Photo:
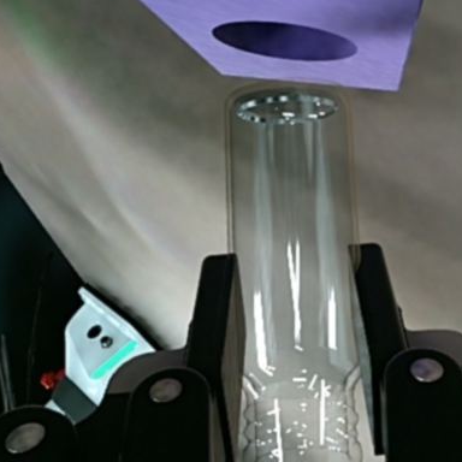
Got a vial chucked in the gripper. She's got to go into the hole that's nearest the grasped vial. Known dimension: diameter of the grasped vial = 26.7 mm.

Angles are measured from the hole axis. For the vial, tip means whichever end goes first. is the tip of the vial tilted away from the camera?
yes
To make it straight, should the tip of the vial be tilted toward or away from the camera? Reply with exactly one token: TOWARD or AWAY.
TOWARD
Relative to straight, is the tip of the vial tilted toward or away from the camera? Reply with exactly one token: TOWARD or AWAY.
AWAY
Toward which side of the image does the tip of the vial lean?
Left
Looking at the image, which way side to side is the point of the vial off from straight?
Left
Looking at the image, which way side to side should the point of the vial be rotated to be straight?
Right
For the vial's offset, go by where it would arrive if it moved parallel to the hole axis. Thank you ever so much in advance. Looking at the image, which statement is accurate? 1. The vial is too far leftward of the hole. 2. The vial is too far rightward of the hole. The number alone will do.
2
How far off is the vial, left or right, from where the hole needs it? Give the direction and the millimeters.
1.7 mm right
